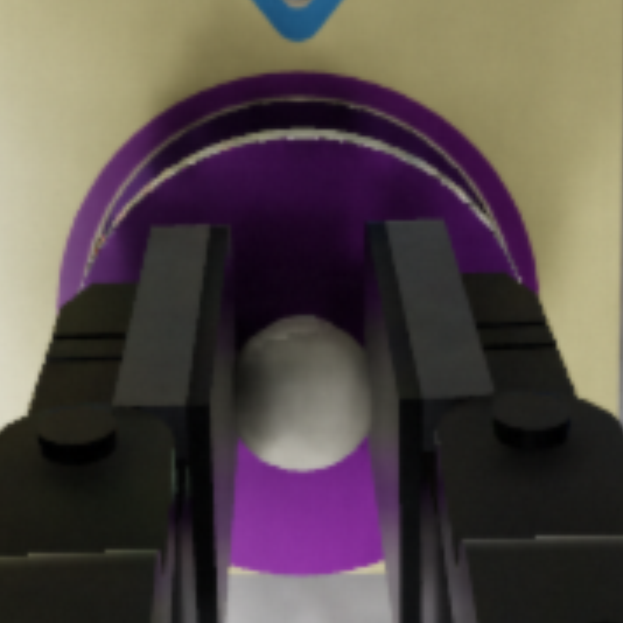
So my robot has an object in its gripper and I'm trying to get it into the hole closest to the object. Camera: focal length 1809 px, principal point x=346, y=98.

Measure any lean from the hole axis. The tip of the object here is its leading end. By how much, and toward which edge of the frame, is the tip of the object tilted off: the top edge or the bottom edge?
5° toward the top edge
